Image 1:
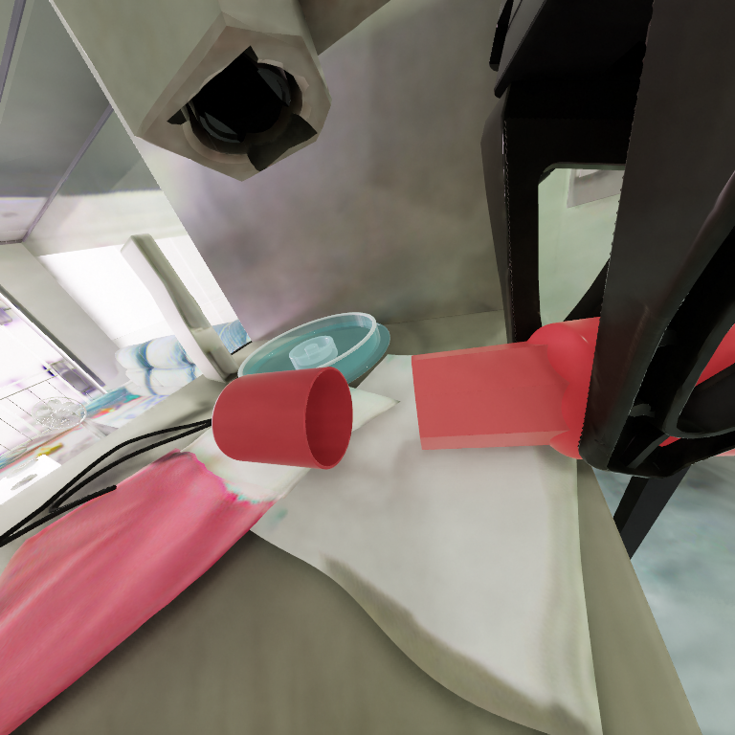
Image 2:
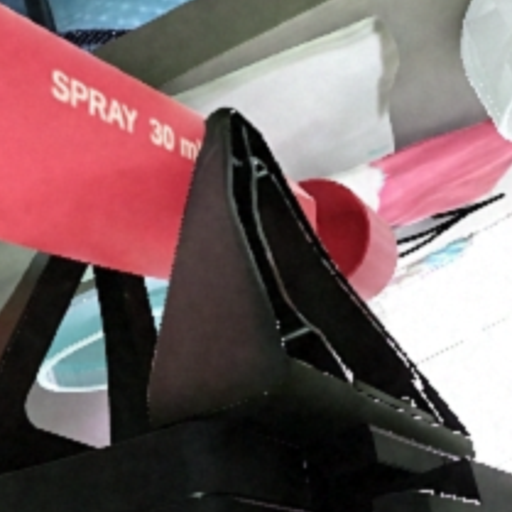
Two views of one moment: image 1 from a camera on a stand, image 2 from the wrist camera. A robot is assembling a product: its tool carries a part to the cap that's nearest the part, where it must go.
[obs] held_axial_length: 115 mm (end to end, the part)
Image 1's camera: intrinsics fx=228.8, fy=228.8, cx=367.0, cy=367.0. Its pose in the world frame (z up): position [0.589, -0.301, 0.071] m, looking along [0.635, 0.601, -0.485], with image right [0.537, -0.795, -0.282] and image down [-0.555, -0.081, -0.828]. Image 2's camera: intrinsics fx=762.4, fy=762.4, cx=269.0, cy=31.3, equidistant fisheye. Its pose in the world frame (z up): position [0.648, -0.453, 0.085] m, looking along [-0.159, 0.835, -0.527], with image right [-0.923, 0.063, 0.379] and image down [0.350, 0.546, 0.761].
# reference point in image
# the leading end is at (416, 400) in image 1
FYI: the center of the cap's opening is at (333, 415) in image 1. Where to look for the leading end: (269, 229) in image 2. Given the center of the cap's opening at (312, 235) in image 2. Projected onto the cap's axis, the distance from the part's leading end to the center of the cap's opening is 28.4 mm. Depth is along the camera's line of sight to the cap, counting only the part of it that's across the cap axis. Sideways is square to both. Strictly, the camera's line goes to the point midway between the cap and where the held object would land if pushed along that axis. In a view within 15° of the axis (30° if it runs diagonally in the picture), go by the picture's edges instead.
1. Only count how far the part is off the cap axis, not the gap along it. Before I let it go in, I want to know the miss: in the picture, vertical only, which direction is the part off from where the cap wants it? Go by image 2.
Down
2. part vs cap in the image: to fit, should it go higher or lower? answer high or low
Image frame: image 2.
high
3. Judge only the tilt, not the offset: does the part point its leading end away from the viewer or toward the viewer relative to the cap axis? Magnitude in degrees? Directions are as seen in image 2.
toward, 6°
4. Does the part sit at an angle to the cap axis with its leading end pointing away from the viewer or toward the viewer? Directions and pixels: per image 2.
toward
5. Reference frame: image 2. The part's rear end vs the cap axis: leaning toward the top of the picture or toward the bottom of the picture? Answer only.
down
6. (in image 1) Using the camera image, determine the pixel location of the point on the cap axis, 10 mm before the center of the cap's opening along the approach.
(360, 415)
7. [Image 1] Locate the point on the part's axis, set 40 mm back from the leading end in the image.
(567, 388)
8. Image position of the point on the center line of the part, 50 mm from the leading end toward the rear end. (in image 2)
(141, 183)
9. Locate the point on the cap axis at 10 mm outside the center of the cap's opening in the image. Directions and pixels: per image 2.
(300, 228)
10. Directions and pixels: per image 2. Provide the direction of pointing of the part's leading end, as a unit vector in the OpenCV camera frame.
[0.50, 0.39, 0.77]
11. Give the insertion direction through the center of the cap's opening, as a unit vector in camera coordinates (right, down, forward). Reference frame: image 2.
[0.38, 0.43, 0.82]
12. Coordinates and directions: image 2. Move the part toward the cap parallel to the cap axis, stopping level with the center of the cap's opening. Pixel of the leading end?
(307, 249)
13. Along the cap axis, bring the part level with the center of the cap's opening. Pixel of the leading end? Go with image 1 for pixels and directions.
(333, 402)
